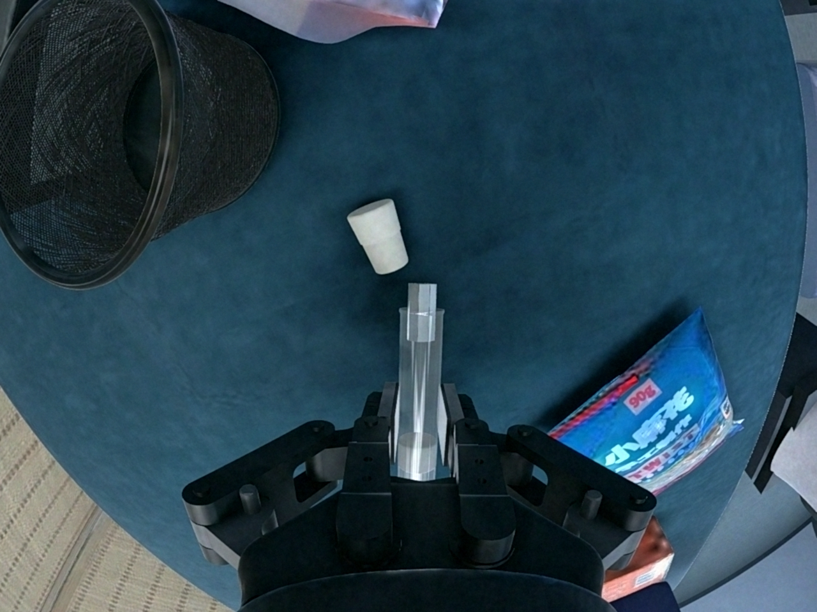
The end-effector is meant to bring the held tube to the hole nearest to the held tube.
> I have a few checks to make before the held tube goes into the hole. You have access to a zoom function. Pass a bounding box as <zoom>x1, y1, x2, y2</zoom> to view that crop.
<zoom>330, 240, 500, 410</zoom>
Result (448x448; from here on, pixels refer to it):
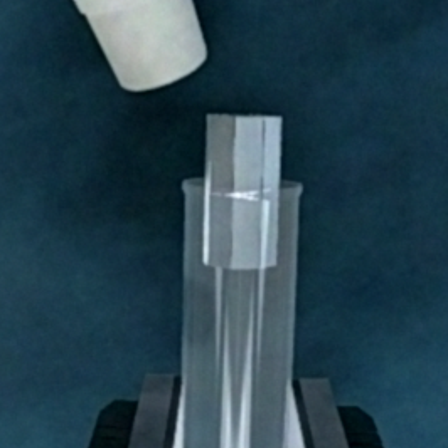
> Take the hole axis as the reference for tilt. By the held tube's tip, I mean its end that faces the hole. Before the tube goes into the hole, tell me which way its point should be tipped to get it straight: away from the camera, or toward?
Toward
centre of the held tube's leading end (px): [243, 115]
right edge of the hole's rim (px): [202, 55]
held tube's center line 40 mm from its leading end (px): [237, 353]
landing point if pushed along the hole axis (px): [220, 51]
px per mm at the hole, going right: 6.2
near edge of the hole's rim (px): [168, 82]
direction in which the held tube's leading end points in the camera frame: [0.02, -1.00, -0.09]
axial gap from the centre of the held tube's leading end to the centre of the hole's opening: 11.8 mm
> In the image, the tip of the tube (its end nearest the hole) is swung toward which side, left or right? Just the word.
right
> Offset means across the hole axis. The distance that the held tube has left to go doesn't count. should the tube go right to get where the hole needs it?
no
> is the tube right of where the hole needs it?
yes
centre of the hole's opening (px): [164, 70]
